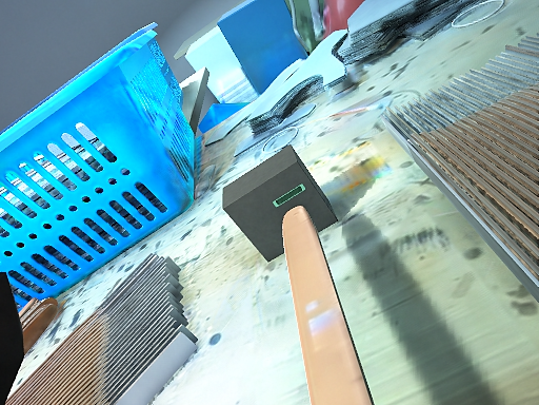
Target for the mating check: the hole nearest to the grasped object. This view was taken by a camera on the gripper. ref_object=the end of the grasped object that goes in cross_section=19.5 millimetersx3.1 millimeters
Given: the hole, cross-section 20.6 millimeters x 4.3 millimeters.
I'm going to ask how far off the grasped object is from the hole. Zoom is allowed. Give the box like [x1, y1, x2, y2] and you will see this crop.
[200, 150, 350, 300]
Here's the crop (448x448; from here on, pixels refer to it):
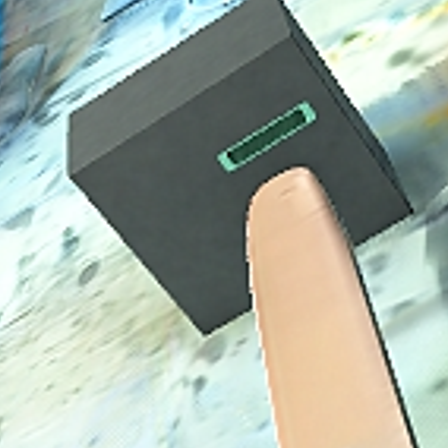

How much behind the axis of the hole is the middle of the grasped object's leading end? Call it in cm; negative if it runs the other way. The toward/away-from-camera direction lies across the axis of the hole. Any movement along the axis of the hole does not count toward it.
0.24

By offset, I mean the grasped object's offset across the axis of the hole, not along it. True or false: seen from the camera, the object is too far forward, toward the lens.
False

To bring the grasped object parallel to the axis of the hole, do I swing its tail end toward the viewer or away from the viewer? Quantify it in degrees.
3° away

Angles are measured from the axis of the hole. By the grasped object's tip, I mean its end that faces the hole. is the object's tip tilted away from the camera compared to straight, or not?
yes

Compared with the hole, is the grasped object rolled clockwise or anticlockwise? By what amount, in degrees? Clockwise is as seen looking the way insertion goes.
2° clockwise
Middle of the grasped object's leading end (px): [280, 181]
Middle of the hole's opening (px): [267, 137]
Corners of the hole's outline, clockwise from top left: [225, 153], [299, 107], [309, 120], [234, 166]
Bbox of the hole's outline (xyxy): [225, 107, 309, 166]
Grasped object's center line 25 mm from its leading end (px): [294, 235]
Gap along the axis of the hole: 1.70 cm
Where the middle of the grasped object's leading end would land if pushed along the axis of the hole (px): [269, 145]
